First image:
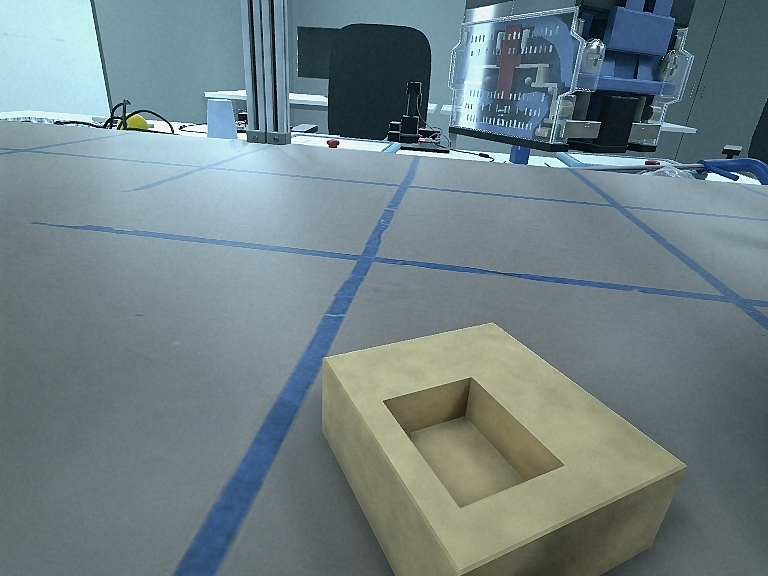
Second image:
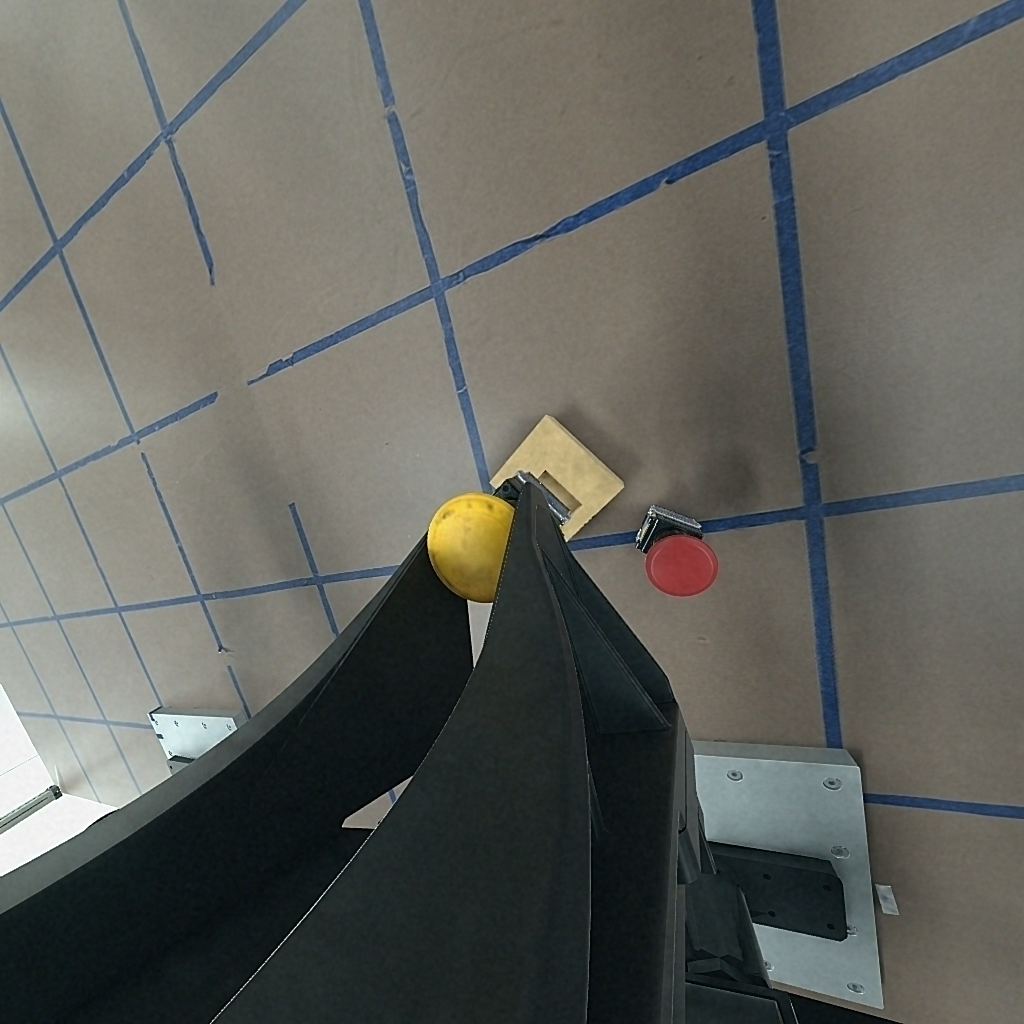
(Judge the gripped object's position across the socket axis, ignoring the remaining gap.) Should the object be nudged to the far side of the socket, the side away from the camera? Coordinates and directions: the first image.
No
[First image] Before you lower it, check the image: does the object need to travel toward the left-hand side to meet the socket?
Yes
